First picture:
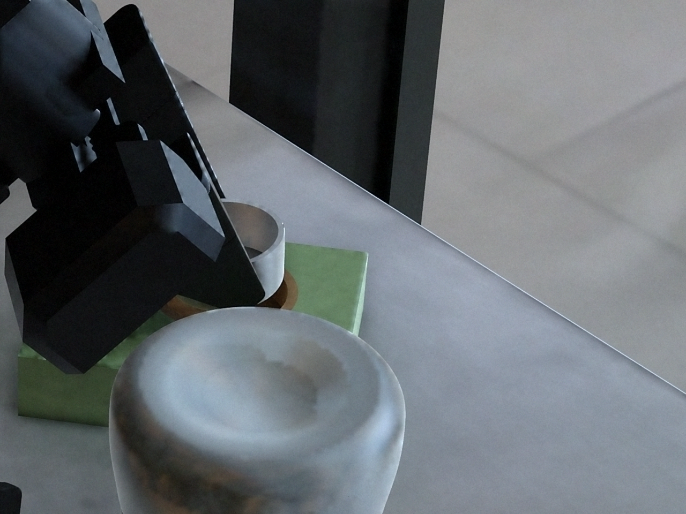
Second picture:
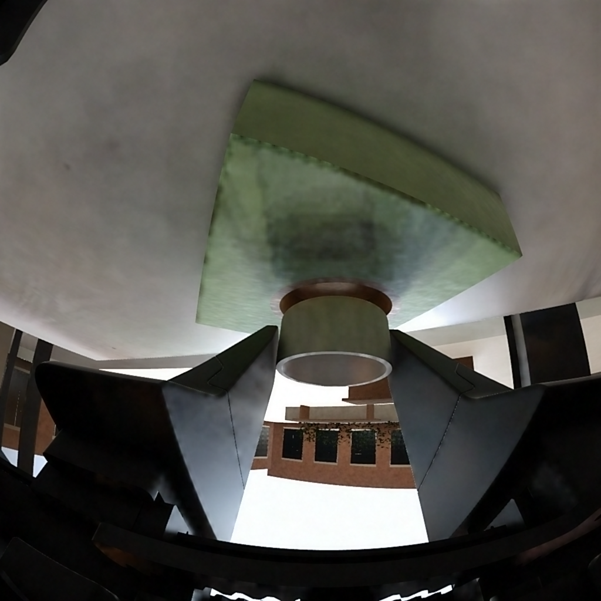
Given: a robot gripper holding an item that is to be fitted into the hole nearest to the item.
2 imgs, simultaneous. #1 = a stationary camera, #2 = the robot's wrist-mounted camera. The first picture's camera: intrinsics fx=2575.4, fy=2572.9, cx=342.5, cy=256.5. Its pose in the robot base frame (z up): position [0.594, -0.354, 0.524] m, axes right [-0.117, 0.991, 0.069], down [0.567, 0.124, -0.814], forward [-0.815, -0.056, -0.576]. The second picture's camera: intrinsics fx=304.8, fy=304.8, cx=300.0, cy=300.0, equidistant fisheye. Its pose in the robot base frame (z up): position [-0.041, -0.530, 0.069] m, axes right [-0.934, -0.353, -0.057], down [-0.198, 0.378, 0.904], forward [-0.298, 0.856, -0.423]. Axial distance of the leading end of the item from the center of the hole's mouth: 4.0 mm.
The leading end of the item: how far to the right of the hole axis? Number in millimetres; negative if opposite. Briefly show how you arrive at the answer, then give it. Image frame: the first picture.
Leading end at [225, 279], hole at [224, 288]
Gap along the axis ≈ 4.0 mm
Pushed straight in, it lands at [224, 289]
Its miss has a component of 0.6 px to the right
Scale that way ≈ 3.04 px/mm
Offset = 0.6 / 3.04 = 0.2 mm
So: 0.2
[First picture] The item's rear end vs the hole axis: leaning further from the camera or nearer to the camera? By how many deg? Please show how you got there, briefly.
If it were straight, the item would be seen about 54° from end-on
It's seen about 53° from end-on
Its rear end leans 54 - 53 = 1° nearer to the camera, so its leading end points further from the camera
So: Nearer, 1°
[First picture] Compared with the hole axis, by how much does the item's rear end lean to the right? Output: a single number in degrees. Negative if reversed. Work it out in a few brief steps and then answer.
Leading end at [225, 279]
10 mm back along its center line: [223, 255]
If it were straight, that would be at [226, 254]
The difference has a component of 2.6 px to the left
At about 3.07 px/mm, that's 2.6 / 3.07 = 0.8 mm
Its rear end leans asin(0.8 / 10) = 5° that way, so its leading end points to the right
So: -5
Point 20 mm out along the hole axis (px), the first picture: [226, 239]
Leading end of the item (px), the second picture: [335, 320]
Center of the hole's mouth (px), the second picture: [336, 310]
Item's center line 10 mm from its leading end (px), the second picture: [334, 346]
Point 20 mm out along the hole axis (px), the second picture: [335, 364]
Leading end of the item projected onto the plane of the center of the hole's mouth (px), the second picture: [335, 310]
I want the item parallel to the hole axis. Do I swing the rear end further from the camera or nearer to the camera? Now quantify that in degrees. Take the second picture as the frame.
Further, 5°
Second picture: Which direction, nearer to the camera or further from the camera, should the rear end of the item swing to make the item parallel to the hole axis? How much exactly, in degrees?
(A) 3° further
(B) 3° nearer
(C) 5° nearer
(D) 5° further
D
